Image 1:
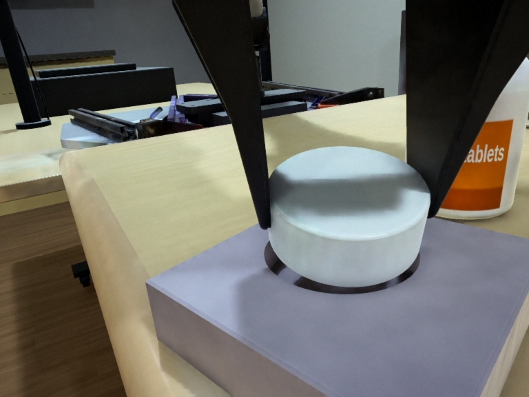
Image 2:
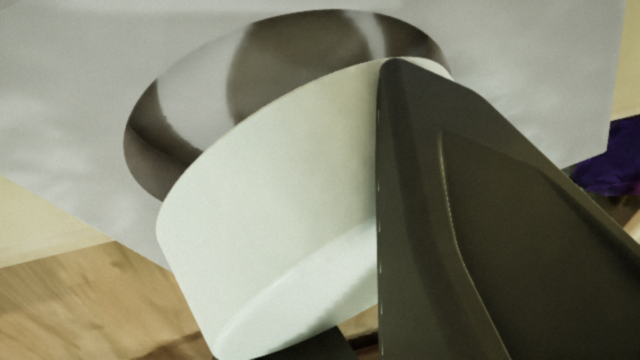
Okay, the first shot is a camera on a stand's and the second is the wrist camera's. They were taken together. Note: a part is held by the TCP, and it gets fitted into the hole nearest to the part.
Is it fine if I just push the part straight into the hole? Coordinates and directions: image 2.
No. Swing the part's rear end 13° left and 9° closer to the camera, pivoting on its leading end. Then slide it straight in.
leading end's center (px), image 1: (342, 230)
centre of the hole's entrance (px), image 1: (339, 249)
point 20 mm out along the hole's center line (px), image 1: (338, 188)
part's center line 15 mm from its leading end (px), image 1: (345, 190)
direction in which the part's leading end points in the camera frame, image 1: [0.05, 0.80, 0.59]
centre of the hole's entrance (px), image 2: (294, 134)
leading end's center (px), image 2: (310, 168)
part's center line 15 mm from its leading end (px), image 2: (365, 262)
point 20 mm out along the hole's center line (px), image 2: (331, 260)
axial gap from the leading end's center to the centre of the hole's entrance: 6.5 mm
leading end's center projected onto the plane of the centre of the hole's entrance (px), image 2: (298, 130)
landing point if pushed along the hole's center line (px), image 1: (342, 249)
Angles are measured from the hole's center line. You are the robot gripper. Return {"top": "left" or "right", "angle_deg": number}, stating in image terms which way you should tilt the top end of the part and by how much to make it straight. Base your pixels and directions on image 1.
{"top": "left", "angle_deg": 4}
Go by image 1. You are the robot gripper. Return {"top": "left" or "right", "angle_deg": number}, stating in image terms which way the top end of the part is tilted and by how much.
{"top": "right", "angle_deg": 4}
